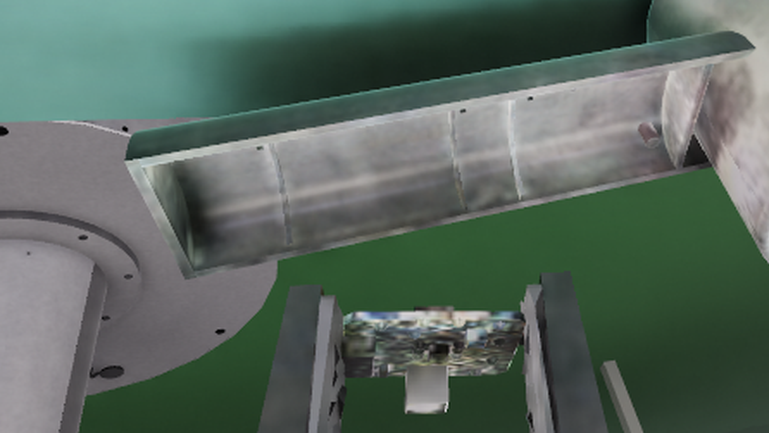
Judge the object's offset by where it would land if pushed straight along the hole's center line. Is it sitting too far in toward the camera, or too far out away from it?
Too far out away from it

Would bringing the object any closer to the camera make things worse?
No

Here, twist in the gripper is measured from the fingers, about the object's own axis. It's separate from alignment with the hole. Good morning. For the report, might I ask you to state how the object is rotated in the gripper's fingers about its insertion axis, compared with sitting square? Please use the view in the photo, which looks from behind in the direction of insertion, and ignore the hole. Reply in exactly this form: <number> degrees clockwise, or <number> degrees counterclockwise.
7.4 degrees clockwise

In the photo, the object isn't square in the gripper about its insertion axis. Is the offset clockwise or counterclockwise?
Clockwise

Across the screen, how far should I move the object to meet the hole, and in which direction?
8.2 mm to the right

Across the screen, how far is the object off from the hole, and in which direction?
8.2 mm to the left

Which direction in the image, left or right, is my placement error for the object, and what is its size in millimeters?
Left, 8.2 mm

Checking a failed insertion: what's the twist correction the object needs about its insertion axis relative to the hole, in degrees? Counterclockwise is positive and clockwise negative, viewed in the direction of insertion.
6.9°

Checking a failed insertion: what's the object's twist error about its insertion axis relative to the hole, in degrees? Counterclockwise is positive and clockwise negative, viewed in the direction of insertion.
-6.9°

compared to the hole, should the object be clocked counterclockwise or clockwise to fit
counterclockwise

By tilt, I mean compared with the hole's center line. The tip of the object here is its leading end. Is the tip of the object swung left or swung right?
It's swung right.

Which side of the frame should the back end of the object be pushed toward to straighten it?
Right

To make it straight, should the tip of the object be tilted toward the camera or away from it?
The tip should be tilted 2.5° away from the camera.

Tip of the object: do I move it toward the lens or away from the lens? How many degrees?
Away from the lens, 2.5°
